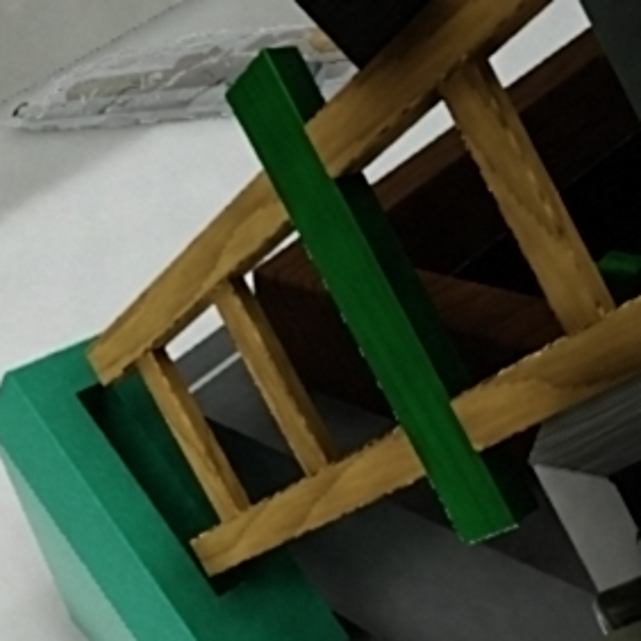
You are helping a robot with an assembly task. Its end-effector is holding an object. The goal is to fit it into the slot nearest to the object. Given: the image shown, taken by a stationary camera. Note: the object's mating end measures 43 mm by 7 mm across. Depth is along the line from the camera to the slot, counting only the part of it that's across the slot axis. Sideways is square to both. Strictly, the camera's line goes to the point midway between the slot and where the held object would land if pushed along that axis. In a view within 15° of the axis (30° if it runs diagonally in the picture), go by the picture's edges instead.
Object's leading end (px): x=159, y=459
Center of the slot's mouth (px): x=161, y=485
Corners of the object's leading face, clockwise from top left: x=82, y=351, x=111, y=341, x=233, y=562, x=208, y=578
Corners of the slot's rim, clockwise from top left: x=74, y=393, x=107, y=378, x=248, y=578, x=218, y=597
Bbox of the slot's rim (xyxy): [74, 378, 248, 597]
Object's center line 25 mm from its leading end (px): x=265, y=384
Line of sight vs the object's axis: 46°
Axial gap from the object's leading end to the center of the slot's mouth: 5.1 mm
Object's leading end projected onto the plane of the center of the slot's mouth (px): x=146, y=474
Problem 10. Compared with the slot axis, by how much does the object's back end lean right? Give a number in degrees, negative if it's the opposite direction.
10
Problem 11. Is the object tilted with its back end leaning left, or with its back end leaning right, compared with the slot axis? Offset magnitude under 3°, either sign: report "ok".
Right
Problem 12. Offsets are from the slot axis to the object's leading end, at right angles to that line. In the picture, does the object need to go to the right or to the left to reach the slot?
It needs to go to the right.
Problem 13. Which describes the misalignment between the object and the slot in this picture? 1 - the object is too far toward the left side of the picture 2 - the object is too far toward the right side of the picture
1
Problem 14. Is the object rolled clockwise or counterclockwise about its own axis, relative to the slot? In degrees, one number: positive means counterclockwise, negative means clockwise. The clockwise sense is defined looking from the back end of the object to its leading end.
0
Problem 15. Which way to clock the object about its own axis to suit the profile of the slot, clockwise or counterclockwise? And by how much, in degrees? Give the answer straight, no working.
0°
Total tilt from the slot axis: 11°
